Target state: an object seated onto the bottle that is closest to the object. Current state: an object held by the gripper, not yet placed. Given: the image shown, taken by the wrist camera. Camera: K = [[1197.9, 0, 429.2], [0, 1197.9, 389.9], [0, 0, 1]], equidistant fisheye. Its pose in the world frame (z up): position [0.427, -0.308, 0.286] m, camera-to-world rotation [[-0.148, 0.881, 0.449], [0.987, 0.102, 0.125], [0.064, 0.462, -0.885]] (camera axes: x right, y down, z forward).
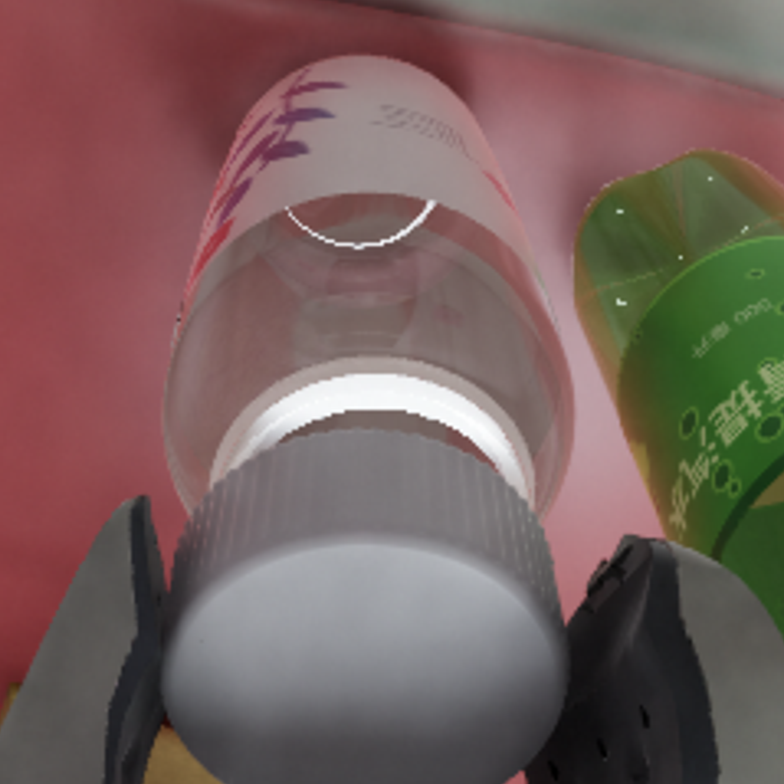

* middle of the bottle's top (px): [373, 531]
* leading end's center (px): [363, 590]
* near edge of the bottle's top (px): [369, 387]
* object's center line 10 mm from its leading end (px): [363, 649]
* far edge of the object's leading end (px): [369, 725]
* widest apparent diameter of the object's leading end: 381 px
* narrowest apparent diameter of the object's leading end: 298 px
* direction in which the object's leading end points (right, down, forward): [-0.05, -0.48, 0.87]
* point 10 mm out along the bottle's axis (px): [375, 577]
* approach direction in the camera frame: [-0.06, -0.46, 0.88]
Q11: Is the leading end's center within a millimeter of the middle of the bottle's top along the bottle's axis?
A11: no
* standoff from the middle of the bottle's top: 21.7 mm
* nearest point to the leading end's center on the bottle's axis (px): [378, 638]
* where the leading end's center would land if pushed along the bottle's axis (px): [360, 486]
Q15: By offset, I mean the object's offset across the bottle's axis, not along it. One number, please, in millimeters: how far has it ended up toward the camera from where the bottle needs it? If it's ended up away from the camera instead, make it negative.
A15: +7.0 mm
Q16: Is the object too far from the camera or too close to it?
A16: Too close to the camera, by 7.0 mm.
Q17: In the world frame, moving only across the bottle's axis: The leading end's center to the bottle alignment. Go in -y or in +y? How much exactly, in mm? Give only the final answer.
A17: 2.6 mm +y
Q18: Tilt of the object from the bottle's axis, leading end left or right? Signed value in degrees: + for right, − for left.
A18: 1
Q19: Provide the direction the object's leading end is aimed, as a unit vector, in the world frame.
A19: [-0.03, 0.01, -1.00]
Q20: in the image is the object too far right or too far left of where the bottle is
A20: too far left
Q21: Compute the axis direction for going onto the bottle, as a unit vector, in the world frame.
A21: [0.00, 0.00, -1.00]
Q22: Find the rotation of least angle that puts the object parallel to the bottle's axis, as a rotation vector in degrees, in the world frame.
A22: [-1, -2, 0]
